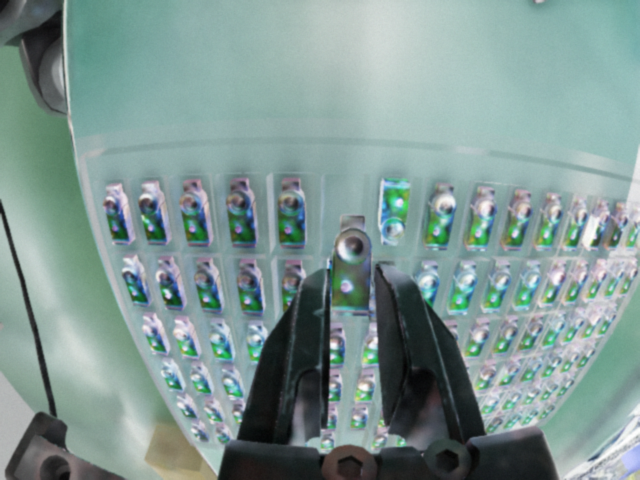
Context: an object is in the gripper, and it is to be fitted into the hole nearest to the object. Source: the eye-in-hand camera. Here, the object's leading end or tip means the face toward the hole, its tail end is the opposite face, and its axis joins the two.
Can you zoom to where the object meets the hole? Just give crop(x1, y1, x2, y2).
crop(240, 150, 450, 360)
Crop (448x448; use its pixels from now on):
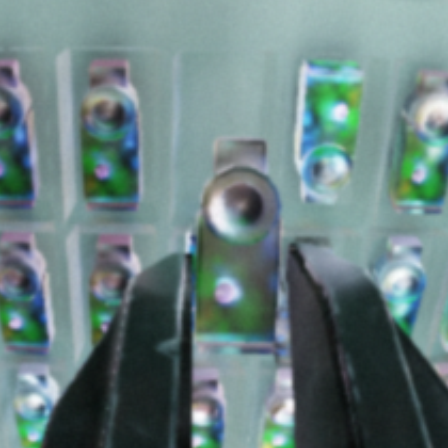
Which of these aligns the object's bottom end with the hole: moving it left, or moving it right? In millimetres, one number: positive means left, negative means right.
-0.2
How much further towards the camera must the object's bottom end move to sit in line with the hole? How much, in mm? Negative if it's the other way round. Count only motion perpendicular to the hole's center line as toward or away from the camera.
-0.2
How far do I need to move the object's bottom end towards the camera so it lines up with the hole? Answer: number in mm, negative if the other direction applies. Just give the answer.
-0.2
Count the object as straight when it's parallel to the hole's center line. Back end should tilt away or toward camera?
away
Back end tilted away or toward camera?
toward
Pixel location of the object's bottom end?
x=236, y=240
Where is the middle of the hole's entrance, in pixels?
x=221, y=143
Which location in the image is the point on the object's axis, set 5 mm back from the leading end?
x=238, y=245
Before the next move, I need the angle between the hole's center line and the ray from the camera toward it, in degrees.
23.3
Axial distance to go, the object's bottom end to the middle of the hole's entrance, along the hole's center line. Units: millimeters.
39.9 mm
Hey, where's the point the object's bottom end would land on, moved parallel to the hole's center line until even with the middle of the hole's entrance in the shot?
x=220, y=143
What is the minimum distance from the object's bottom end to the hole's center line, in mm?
0.3
